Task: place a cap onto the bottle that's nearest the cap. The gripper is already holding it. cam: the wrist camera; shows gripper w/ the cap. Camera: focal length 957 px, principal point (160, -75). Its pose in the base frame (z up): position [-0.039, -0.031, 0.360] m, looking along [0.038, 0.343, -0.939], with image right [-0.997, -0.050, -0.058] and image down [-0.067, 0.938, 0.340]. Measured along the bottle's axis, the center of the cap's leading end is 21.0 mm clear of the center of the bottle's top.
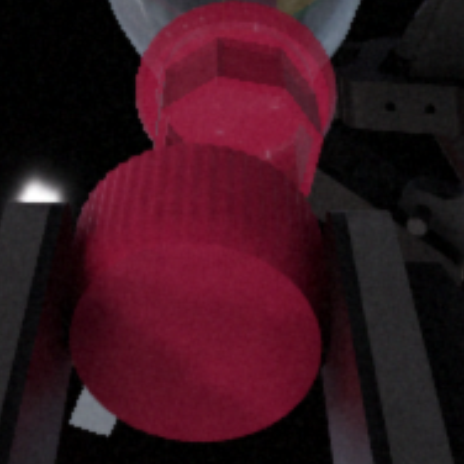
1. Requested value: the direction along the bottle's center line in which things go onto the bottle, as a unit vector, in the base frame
[0.00, 0.00, -1.00]
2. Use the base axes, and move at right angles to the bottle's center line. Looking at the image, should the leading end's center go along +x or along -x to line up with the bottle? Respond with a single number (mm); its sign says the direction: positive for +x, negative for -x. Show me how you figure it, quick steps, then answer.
Move right ≈ 5.1 mm, along [-1.00, -0.07, 0.00]
Move to the far side ≈ -0.1 mm, along [-0.07, 1.00, 0.00]
x: 5.1 × -1.0 + -0.1 × -0.07 = -5.1 mm
So: -5.1
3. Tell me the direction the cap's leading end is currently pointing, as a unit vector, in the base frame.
[0.00, -0.01, -1.00]
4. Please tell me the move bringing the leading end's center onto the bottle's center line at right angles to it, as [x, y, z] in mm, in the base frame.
[-5.1, -0.4, 0.0]
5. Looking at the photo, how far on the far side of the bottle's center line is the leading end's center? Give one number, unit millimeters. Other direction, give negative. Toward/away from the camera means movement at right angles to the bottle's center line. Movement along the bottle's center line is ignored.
0.1
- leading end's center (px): (198, 248)
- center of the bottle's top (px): (236, 152)
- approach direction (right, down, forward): [0.06, -0.34, 0.94]
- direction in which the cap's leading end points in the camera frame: [0.06, -0.34, 0.94]
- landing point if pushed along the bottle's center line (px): (201, 152)
